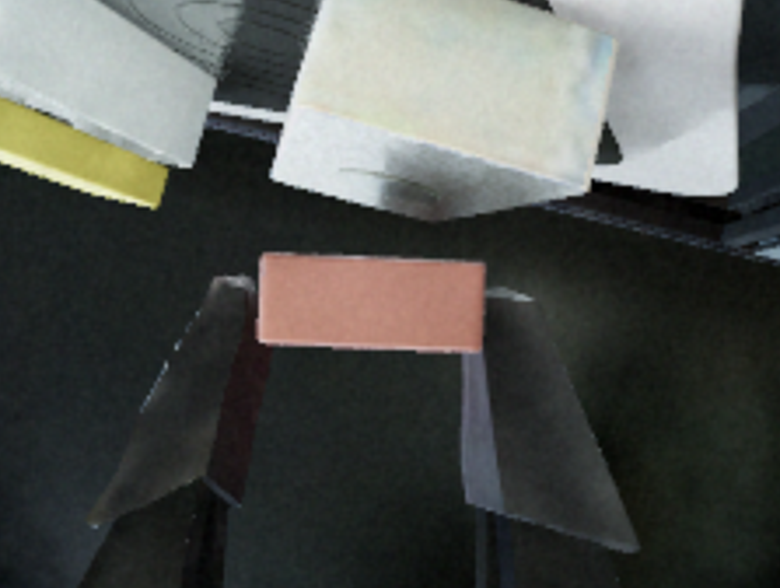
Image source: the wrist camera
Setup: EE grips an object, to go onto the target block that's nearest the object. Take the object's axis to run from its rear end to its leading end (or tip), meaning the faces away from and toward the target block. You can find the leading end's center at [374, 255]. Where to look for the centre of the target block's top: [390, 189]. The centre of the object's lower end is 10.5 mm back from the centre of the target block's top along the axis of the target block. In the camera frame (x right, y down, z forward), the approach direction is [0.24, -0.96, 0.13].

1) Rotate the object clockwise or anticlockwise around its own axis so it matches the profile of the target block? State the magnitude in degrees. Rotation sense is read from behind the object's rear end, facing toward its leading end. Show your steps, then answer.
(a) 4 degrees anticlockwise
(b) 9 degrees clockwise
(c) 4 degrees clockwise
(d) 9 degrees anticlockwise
Across its leading end, its midline runs from [290, 251] to [457, 258]
Matched to the target block, that would run from [290, 251] to [455, 258]
So it's rolled about 9° anticlockwise
=> b
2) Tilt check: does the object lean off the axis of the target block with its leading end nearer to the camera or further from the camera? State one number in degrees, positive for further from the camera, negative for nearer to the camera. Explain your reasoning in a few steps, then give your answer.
If it were straight, the object would be seen about 86° from end-on
It's seen about 90° from end-on
Its rear end leans 90 - 86 = 4° further from the camera, so its leading end points nearer to the camera
=> -4
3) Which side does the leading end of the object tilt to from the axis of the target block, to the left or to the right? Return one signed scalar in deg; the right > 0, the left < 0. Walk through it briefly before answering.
Leading end at [374, 255]
10 mm back along its center line: [371, 322]
If it were straight, that would be at [357, 320]
The difference has a component of 13.6 px to the right
At about 6.74 px/mm, that's 13.6 / 6.74 = 2.0 mm
Its rear end leans asin(2.0 / 10) = 12° that way, so its leading end points to the left
=> -12
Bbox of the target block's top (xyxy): [269, 122, 575, 225]
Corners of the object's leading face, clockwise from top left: [259, 247], [487, 257], [440, 259], [308, 254]
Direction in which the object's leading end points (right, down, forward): [0.04, -1.00, 0.06]
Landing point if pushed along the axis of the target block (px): [391, 187]
